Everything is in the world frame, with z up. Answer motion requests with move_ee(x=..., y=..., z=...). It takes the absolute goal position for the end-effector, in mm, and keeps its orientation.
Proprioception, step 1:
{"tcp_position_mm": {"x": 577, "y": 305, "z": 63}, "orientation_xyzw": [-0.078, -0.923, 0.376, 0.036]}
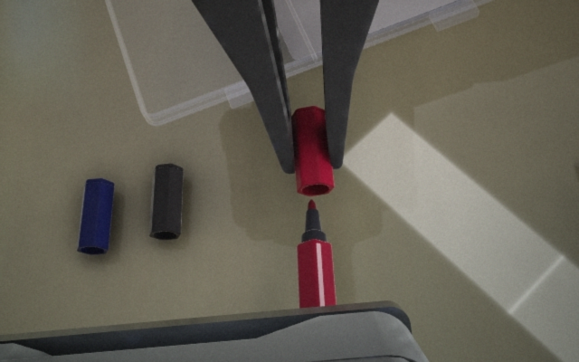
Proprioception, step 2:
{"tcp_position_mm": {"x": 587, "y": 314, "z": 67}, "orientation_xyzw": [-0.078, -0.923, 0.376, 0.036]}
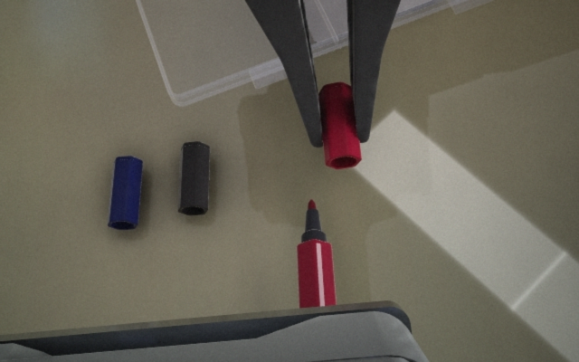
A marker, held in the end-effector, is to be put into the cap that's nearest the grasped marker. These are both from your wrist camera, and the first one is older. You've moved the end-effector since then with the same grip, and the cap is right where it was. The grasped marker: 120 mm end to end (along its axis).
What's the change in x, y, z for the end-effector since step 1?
{"x": 10, "y": 9, "z": 4}

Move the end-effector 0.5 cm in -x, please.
move_ee(x=582, y=314, z=67)

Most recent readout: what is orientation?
[-0.078, -0.923, 0.376, 0.036]
